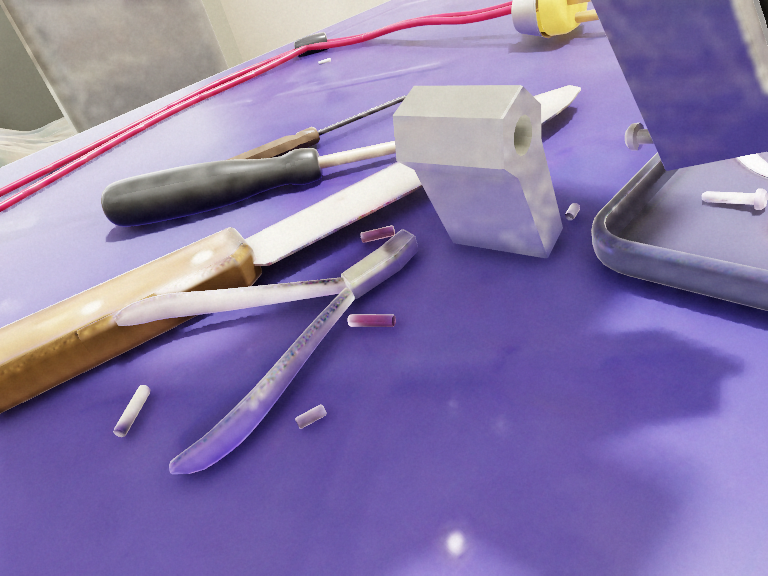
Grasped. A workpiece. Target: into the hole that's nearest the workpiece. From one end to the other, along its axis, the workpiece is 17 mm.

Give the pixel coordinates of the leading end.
[629, 136]
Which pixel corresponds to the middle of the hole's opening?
[523, 135]
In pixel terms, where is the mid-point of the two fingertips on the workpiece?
[737, 134]
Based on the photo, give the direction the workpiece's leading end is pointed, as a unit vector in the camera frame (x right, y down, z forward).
[-0.68, -0.16, 0.72]
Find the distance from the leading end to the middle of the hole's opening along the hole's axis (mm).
25.8 mm
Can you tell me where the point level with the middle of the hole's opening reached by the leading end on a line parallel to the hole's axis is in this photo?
[508, 131]
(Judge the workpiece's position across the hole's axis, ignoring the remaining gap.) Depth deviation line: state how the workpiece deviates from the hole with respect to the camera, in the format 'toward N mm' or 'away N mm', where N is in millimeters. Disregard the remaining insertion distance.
toward 7.2 mm
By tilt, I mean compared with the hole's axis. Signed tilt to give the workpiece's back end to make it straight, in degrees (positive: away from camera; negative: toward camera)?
+9°
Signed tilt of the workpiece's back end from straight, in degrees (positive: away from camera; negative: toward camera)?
-9°
